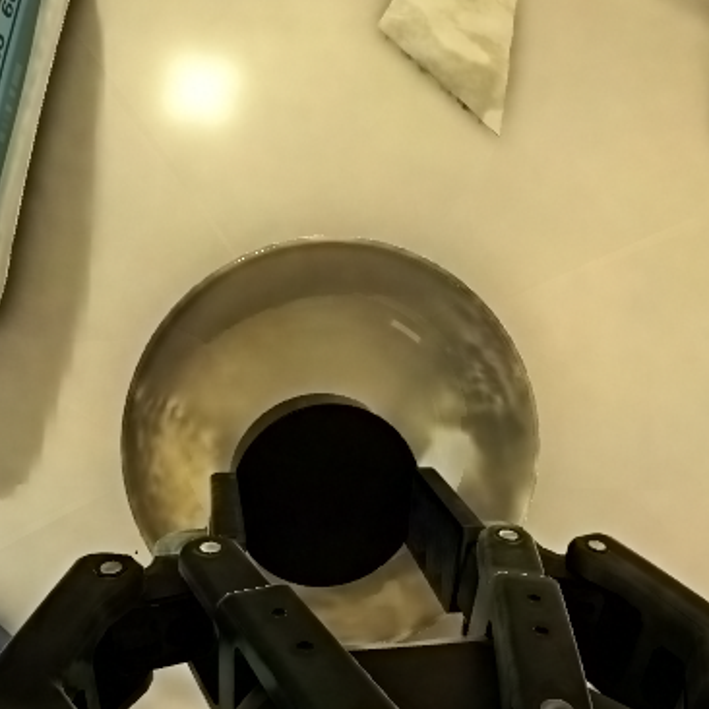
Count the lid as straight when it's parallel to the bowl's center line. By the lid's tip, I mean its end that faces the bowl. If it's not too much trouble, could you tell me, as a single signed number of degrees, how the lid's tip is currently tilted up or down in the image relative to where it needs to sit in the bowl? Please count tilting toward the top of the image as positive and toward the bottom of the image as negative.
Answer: +4°

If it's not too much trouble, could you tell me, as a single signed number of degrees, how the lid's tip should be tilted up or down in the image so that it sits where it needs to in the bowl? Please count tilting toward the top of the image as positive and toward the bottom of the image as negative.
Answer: -4°

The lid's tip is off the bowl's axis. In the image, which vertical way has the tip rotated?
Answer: Up

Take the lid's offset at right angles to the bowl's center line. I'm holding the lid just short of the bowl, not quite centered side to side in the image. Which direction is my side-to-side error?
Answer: Leftward.

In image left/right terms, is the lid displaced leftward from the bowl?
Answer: Yes

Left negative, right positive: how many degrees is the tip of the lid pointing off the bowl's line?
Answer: -6°

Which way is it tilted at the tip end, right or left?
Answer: left

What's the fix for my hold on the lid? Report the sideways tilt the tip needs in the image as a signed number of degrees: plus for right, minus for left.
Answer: 6°
